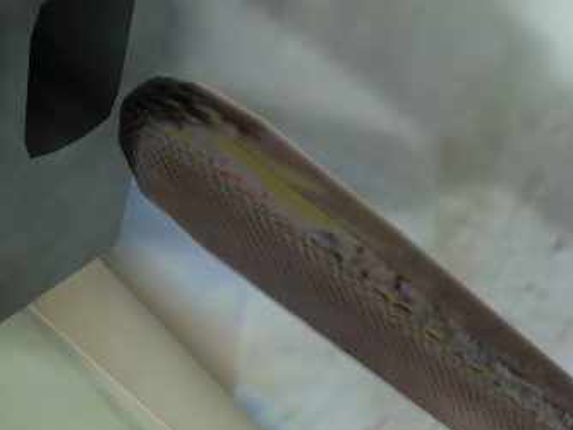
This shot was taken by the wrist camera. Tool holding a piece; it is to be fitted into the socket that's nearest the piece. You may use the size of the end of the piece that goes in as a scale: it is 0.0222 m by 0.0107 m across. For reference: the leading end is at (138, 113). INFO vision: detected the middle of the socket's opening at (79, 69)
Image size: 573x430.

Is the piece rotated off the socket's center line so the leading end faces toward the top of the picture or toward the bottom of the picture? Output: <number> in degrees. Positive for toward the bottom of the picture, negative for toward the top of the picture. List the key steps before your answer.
Leading end at (138, 113)
50 mm back along its center line: (471, 381)
If it were straight, that would be at (468, 384)
The difference has a component of 4.9 px toward the top of the picture
At about 6.83 px/mm, that's 4.9 / 6.83 = 0.7 mm
Its tail end leans asin(0.7 / 50) = 1° that way, so its leading end points toward the bottom of the picture
Answer: 1
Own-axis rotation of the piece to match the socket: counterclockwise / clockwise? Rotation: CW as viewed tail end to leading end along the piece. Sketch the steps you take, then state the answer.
Across its leading end, its midline runs from (115, 129) to (161, 98)
Matched to the socket, that would run from (115, 127) to (160, 101)
So it's rolled about 8° counterclockwise
Answer: Clockwise
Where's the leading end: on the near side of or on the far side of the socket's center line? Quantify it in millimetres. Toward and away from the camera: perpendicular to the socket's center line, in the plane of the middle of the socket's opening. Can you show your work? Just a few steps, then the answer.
Leading end at (138, 113), socket at (79, 69)
Gap along the axis ≈ 5.4 mm
Pushed straight in, it lands at (95, 77)
Its miss has a component of 17.2 px to the far side
Scale that way ≈ 4.57 px/mm
Offset = 17.2 / 4.57 = 3.8 mm
Answer: Far side, 3.8 mm
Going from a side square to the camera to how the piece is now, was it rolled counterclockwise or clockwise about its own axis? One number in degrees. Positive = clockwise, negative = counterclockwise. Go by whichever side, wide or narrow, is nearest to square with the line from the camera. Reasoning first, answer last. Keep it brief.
Across its leading end, its midline runs from (115, 129) to (161, 98)
Square to the camera, that would run from (118, 137) to (159, 90)
So it's rolled about 31° clockwise
Answer: 31
